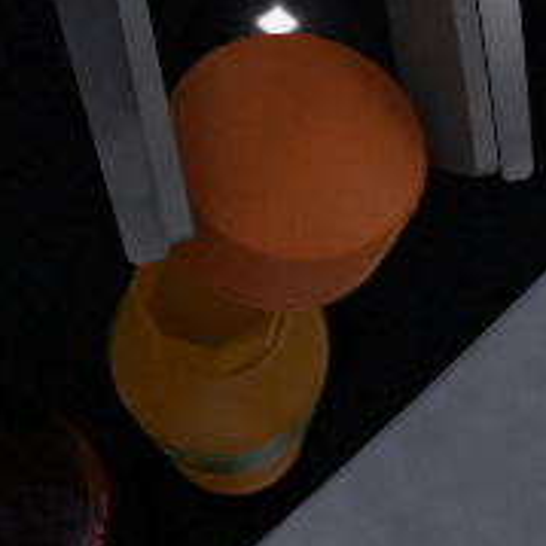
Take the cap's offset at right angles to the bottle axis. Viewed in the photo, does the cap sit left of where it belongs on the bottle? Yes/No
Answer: No
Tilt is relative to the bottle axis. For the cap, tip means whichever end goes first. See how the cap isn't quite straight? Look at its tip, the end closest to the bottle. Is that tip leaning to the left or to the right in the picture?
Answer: Left
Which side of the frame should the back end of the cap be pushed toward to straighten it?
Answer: Left
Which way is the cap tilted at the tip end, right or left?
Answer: Left
